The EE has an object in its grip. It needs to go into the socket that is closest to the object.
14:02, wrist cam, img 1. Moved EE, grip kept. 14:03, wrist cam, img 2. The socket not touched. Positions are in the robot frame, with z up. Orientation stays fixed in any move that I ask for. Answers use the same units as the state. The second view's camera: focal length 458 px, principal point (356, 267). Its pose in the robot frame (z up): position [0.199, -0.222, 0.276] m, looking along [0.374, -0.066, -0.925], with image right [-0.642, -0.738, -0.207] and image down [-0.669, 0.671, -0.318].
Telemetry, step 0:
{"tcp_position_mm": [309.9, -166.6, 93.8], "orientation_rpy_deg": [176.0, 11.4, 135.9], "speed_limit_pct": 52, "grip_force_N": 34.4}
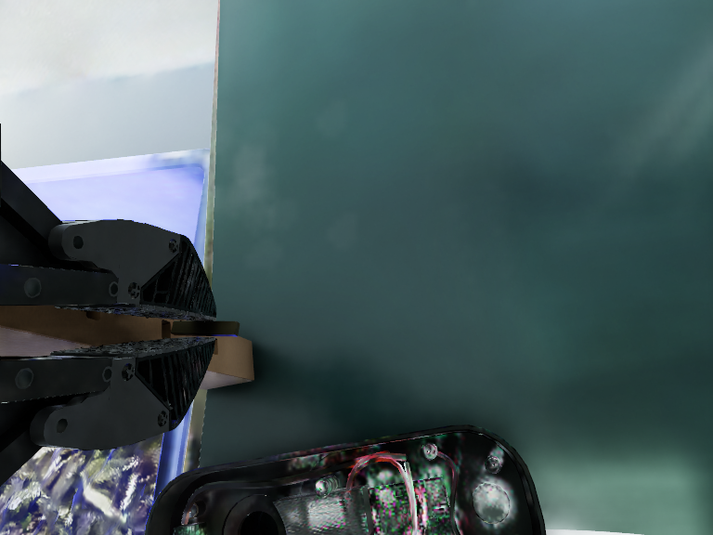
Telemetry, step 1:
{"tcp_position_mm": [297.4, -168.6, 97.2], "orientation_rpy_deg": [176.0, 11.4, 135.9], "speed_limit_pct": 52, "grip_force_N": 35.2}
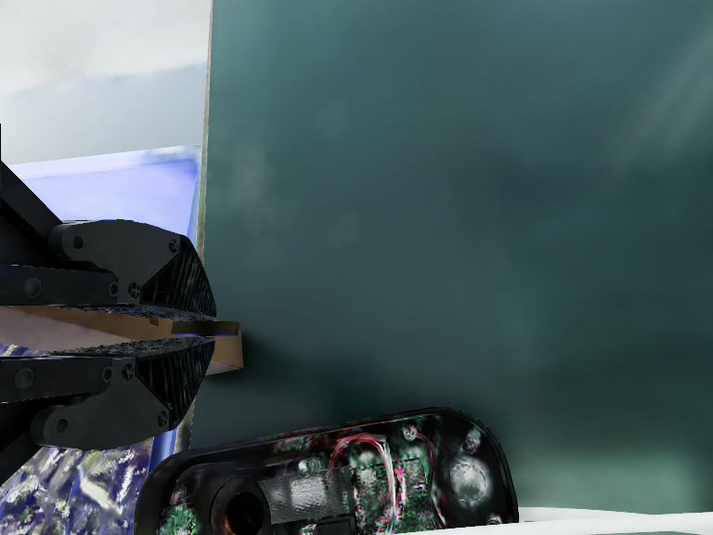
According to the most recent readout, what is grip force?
35.2 N
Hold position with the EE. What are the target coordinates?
[297.4, -168.6, 97.2]
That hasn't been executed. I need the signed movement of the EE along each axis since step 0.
[-12.5, -2.0, 3.4]
